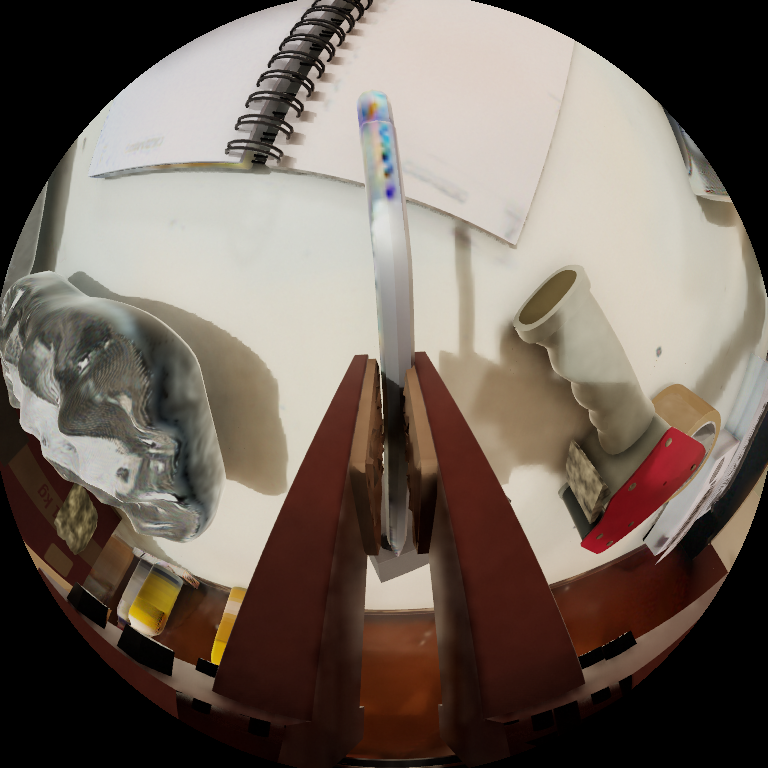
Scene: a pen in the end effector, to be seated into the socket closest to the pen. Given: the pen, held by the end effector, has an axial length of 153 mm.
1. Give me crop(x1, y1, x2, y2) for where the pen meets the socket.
crop(360, 510, 460, 610)
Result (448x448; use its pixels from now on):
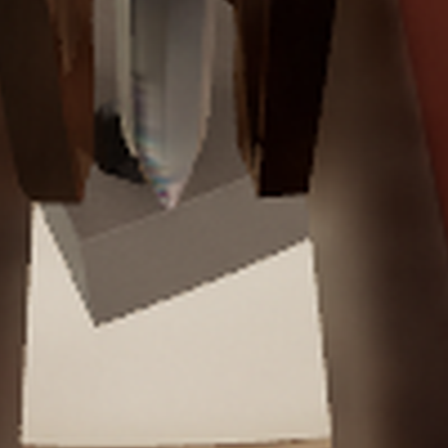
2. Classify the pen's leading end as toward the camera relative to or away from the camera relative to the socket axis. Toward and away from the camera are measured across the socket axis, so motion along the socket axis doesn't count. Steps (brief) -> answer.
Leading end at [168, 203], socket at [141, 136]
Gap along the axis ≈ 1.0 mm
Pushed straight in, it lands at [168, 207]
Its miss has a component of 72.6 px toward the camera
Scale that way ≈ 8.27 px/mm
Offset = 72.6 / 8.27 = 8.8 mm
Final answer: Toward
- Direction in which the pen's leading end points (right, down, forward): [0.05, 0.90, 0.44]
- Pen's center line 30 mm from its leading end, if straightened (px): [160, 36]
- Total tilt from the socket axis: 0°
